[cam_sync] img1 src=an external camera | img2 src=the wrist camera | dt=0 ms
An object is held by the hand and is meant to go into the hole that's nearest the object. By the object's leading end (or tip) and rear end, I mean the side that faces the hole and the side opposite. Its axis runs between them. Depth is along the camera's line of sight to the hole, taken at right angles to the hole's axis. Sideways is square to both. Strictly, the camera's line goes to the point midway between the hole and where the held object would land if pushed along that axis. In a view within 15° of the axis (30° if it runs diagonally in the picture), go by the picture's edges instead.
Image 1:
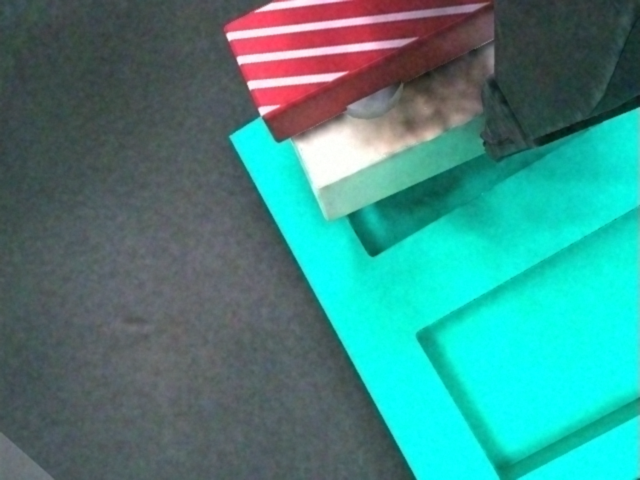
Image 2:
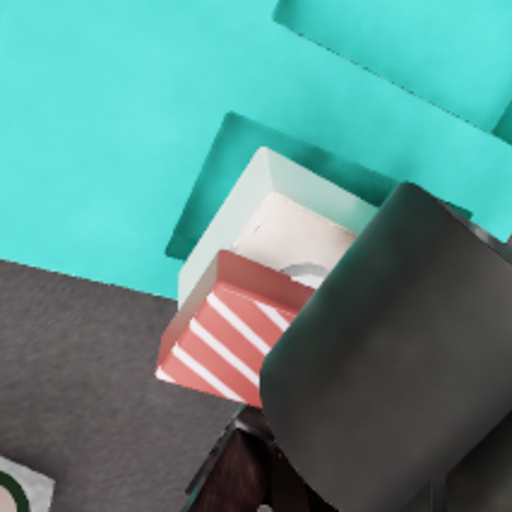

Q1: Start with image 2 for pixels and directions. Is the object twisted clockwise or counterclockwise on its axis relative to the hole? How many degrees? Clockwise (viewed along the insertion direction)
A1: clockwise, 6°
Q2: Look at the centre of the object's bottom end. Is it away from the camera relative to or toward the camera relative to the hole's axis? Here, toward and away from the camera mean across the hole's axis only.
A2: away
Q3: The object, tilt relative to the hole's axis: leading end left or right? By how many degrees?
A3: right, 7°
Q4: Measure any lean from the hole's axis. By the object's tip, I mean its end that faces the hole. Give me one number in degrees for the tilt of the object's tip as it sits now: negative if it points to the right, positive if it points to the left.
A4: -7°
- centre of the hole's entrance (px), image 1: (459, 118)
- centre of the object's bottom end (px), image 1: (441, 95)
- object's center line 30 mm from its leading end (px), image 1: (443, 5)
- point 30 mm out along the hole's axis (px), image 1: (464, 61)
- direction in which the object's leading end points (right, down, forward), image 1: [0.20, 0.28, 0.94]
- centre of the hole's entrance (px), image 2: (332, 232)
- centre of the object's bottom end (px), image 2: (351, 271)
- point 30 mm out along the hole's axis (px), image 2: (372, 302)
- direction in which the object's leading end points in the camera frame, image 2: [-0.19, -0.48, 0.86]
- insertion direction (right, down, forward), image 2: [-0.30, -0.42, 0.86]
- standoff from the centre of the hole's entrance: 12.0 mm
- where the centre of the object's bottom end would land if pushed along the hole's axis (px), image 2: (337, 245)
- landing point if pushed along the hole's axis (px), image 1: (441, 115)
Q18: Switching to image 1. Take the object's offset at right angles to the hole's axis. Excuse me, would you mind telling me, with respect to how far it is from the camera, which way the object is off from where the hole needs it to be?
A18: Too far from the camera
